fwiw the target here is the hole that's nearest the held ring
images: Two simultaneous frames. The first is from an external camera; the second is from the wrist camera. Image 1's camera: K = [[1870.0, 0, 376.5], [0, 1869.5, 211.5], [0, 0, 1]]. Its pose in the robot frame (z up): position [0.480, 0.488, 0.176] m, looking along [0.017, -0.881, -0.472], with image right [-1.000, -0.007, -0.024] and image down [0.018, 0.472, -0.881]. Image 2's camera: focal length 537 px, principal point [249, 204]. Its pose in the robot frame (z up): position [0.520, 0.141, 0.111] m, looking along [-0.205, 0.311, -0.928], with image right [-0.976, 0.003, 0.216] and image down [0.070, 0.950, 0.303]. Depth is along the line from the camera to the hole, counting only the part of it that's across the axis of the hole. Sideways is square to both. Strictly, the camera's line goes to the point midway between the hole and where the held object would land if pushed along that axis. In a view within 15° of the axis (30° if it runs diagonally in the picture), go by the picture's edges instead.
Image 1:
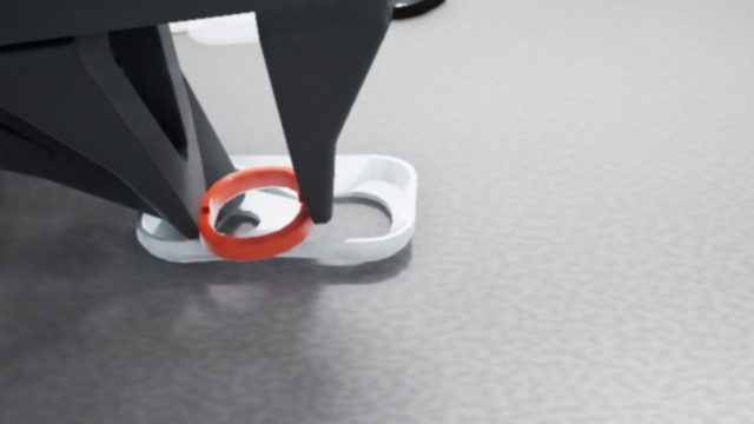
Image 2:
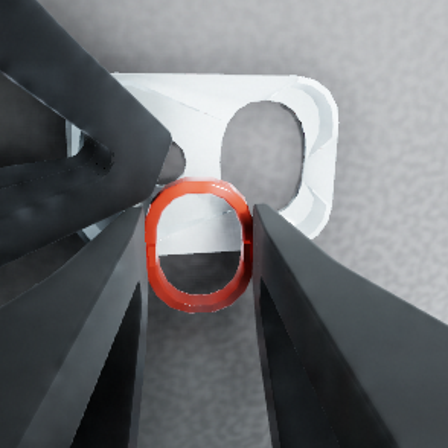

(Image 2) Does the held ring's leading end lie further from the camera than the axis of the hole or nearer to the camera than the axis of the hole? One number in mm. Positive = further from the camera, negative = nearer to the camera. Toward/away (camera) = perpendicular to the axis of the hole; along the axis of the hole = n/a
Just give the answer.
13
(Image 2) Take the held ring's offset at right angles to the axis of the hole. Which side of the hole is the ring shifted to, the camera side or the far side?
The far side, 13 mm.
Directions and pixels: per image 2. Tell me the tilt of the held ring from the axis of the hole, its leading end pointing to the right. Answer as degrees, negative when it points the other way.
7
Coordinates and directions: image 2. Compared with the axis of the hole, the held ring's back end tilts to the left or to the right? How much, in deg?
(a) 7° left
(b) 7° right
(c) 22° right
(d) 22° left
a
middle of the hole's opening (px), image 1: [278, 198]
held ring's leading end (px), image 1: [259, 220]
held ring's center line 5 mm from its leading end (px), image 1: [254, 197]
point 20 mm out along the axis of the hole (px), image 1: [273, 105]
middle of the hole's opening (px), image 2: [208, 167]
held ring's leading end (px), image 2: [199, 242]
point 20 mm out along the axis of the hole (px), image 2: [226, 197]
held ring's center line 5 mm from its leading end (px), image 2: [199, 253]
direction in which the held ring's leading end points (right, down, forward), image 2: [-0.10, -0.35, 0.93]
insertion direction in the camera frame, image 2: [-0.22, -0.30, 0.93]
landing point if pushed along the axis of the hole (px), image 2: [197, 237]
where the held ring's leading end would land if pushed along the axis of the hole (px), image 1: [260, 235]
